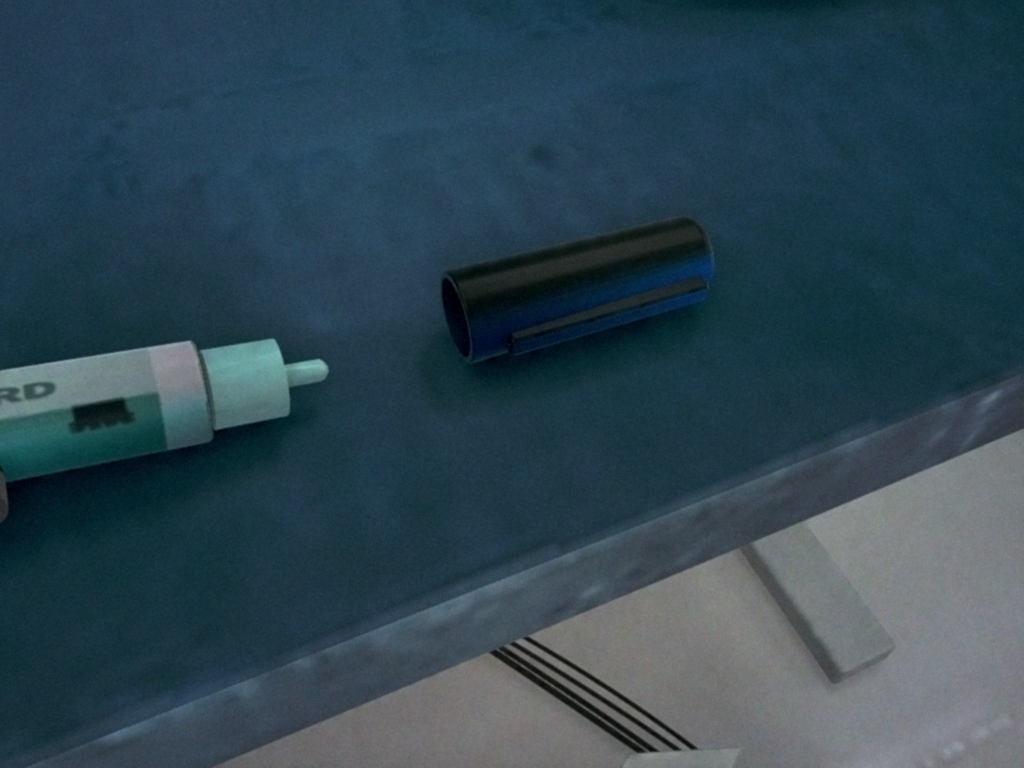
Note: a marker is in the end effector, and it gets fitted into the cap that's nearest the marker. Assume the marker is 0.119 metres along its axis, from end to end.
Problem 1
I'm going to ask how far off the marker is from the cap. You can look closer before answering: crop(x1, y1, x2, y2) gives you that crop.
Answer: crop(0, 90, 530, 620)
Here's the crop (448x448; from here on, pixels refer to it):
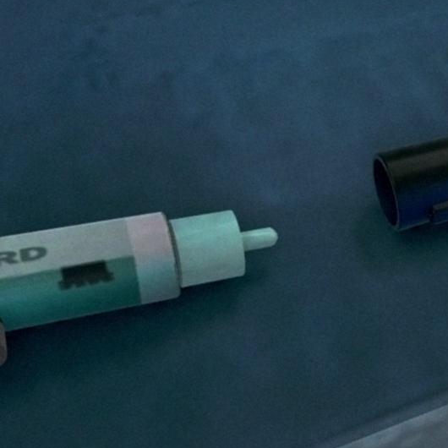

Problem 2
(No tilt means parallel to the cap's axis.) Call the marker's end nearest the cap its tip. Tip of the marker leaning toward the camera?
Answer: No

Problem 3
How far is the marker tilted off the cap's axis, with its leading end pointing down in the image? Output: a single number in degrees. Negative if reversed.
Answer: 5.5

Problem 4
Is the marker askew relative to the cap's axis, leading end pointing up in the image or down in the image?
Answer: down

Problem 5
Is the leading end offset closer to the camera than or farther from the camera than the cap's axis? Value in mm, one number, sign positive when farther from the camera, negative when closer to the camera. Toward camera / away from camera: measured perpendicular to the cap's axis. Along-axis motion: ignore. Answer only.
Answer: 0.2

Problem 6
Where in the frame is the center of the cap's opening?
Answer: (385, 192)

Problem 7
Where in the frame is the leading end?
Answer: (277, 235)

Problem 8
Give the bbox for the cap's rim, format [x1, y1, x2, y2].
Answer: [373, 158, 397, 225]

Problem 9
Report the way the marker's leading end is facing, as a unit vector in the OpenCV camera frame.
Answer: [0.91, -0.18, 0.38]

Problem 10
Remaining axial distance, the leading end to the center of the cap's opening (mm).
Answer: 22.8 mm

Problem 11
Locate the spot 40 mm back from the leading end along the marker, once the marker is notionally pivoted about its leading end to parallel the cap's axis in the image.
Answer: (60, 296)

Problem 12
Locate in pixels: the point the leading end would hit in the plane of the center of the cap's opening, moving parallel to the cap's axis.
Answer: (388, 204)
